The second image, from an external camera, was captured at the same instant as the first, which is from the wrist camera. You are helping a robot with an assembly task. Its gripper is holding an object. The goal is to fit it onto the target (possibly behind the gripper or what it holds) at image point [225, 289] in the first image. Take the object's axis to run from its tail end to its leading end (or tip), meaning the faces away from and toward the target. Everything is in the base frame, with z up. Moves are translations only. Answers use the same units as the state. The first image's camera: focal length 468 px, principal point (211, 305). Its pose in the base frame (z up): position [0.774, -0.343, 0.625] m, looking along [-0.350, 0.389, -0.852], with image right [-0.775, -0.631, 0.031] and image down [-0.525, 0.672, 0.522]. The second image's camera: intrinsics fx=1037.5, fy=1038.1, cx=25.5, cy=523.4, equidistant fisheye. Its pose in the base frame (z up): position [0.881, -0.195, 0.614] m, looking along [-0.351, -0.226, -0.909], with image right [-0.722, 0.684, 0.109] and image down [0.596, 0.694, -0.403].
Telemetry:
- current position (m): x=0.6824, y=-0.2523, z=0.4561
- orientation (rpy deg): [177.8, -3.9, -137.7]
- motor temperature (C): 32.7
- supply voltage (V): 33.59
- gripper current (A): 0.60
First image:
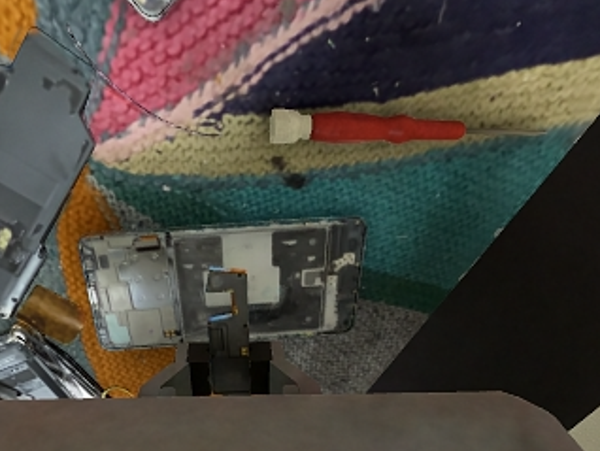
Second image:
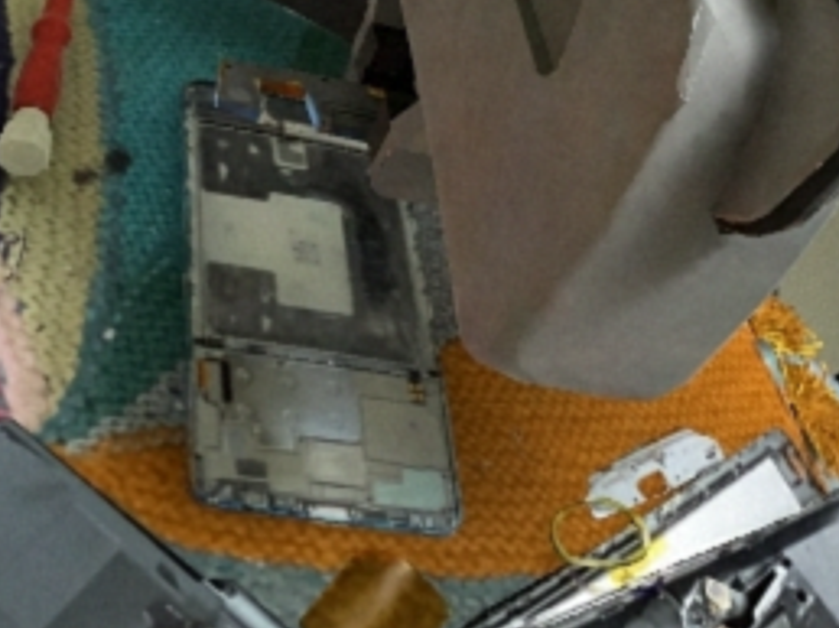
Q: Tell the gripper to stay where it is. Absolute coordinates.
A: x=0.6824, y=-0.2523, z=0.4561
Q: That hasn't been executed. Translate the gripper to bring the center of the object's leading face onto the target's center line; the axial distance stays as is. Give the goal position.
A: x=0.6730, y=-0.2435, z=0.4561
